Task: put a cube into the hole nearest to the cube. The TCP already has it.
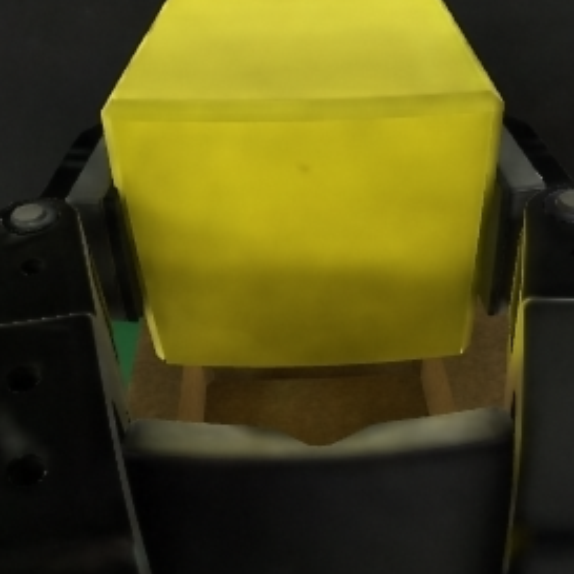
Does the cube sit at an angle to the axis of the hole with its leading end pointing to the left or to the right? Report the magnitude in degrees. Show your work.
Leading end at [310, 270]
30 mm back along its center line: [302, 137]
If it were straight, that would be at [305, 139]
The difference has a component of 2.9 px to the left
At about 6.18 px/mm, that's 2.9 / 6.18 = 0.5 mm
Its rear end leans asin(0.5 / 30) = 1° that way, so its leading end points to the right
So: Right, 1°
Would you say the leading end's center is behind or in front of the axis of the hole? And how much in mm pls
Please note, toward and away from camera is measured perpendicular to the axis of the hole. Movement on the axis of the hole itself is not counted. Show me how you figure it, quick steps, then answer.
Leading end at [310, 270], hole at [315, 405]
Gap along the axis ≈ 25.3 mm
Pushed straight in, it lands at [314, 351]
Its miss has a component of 53.9 px away from the viewer
Scale that way ≈ 3.76 px/mm
Offset = 53.9 / 3.76 = 14.3 mm
So: Behind, 14.3 mm
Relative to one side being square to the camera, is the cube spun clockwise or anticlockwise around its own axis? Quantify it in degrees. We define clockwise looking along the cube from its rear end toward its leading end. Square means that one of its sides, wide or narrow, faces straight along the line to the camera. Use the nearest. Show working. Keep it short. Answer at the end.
Across its leading end, its midline runs from [180, 269] to [440, 262]
Square to the camera, that would run from [179, 271] to [440, 260]
So it's rolled about 1° clockwise
So: Clockwise, 1°
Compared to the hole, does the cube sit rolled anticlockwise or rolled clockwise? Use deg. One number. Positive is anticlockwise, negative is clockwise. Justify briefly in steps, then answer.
Across its leading end, its midline runs from [180, 269] to [440, 262]
Matched to the hole, that would run from [179, 271] to [440, 260]
So it's rolled about 1° clockwise
So: -1
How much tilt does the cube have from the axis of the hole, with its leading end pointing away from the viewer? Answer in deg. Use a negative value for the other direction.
-1
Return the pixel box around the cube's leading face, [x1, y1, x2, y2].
[159, 189, 468, 368]
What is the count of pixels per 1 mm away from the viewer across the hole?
4.0
